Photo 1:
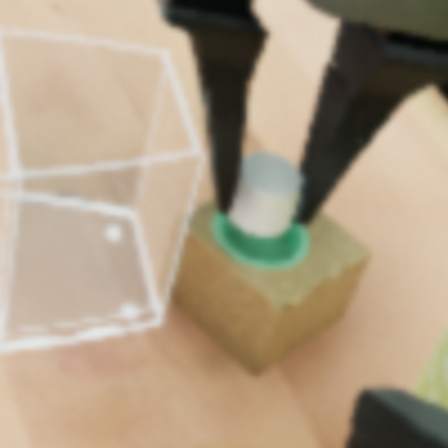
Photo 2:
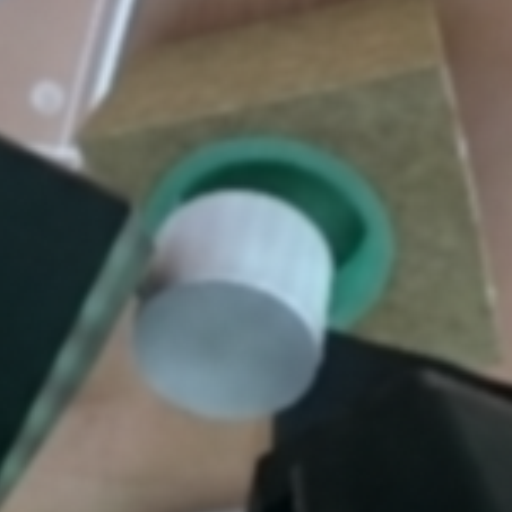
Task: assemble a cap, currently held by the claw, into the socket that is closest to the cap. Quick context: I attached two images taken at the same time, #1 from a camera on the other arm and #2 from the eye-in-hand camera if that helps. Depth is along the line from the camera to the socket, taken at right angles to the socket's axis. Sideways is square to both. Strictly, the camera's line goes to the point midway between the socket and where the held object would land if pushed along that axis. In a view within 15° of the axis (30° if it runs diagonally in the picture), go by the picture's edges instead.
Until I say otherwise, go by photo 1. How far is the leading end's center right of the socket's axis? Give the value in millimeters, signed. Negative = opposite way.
-3.2

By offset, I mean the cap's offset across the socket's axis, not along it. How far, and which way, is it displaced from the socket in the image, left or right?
3.2 mm left

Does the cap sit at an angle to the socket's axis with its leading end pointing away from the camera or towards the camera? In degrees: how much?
0 degrees
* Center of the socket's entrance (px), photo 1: (261, 232)
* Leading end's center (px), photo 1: (257, 213)
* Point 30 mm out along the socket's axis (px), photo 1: (282, 165)
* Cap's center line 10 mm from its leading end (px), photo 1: (265, 191)
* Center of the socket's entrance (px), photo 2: (266, 249)
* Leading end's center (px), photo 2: (241, 265)
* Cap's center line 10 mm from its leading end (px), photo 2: (232, 311)
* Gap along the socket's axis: 7.6 mm
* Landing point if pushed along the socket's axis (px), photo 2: (249, 235)
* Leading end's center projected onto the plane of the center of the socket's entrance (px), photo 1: (252, 229)

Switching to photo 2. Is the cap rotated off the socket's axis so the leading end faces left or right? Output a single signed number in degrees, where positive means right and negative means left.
-1

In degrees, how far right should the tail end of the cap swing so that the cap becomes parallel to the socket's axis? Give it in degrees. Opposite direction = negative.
-1
